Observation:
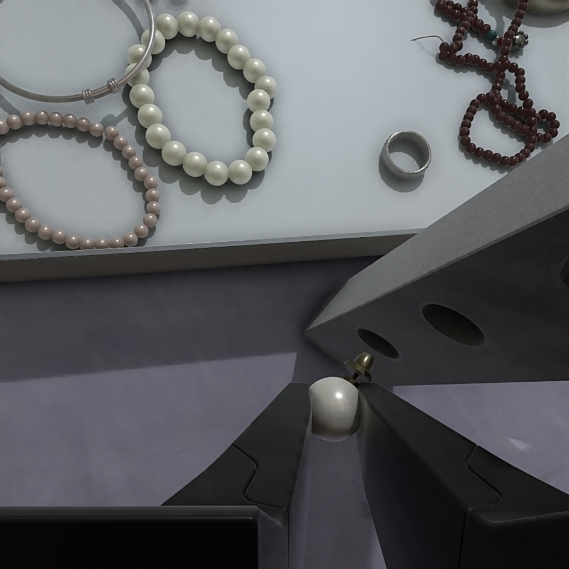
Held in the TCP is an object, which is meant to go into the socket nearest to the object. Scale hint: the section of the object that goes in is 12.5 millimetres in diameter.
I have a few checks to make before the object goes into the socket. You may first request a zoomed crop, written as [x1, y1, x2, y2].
[180, 120, 530, 470]
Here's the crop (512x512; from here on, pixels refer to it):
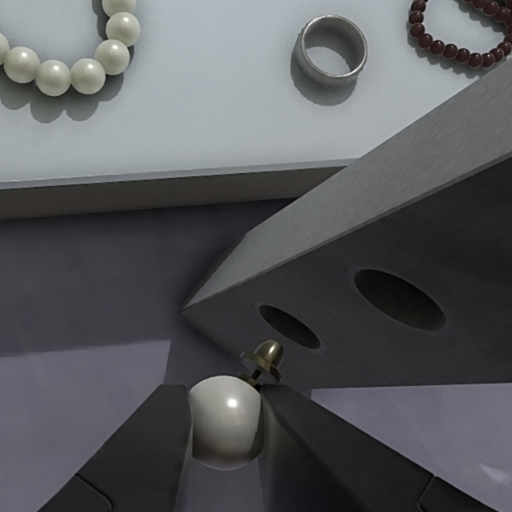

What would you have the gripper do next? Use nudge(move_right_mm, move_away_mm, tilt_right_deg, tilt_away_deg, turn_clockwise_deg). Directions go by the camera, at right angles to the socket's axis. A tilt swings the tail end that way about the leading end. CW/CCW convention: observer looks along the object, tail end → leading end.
nudge(11.4, 3.4, 1, 0, 0)

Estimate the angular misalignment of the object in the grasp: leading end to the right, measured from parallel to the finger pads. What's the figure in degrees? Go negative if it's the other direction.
+36
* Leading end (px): (277, 343)
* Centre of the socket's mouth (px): (398, 300)
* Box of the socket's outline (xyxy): [354, 269, 445, 330]
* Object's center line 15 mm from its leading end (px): (219, 428)
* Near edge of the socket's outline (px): (411, 284)
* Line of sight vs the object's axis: 75 deg
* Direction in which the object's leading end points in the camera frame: [0.59, -0.76, 0.28]
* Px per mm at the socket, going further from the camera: 2.6
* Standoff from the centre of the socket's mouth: 17.3 mm
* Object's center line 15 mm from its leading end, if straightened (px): (220, 428)
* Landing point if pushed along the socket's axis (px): (337, 253)
